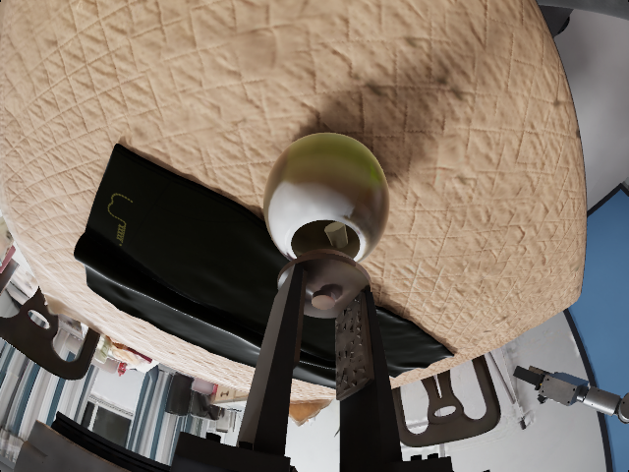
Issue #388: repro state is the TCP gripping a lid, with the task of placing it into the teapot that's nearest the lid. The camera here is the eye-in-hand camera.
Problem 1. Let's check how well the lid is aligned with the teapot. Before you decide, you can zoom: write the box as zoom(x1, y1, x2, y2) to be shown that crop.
zoom(260, 170, 430, 340)
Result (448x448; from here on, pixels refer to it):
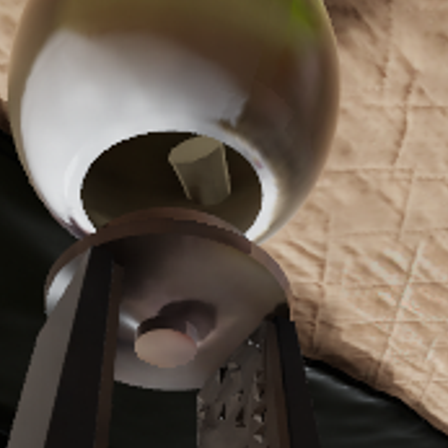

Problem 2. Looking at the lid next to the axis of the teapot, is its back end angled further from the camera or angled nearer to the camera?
nearer

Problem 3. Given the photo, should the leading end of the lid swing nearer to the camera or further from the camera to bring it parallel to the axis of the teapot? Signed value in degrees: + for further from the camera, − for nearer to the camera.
-4.9
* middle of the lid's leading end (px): [170, 276]

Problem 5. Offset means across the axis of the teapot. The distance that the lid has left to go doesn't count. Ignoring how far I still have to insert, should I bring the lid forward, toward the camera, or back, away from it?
I should bring it back.

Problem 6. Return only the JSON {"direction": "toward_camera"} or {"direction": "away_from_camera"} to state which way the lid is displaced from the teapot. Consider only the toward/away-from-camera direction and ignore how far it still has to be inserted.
{"direction": "toward_camera"}
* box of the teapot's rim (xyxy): [81, 130, 262, 259]
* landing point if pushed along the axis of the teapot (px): [172, 192]
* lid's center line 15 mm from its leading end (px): [166, 337]
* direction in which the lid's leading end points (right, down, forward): [0.07, -0.62, 0.78]
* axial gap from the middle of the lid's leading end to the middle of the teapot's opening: 22.8 mm
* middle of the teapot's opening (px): [171, 200]
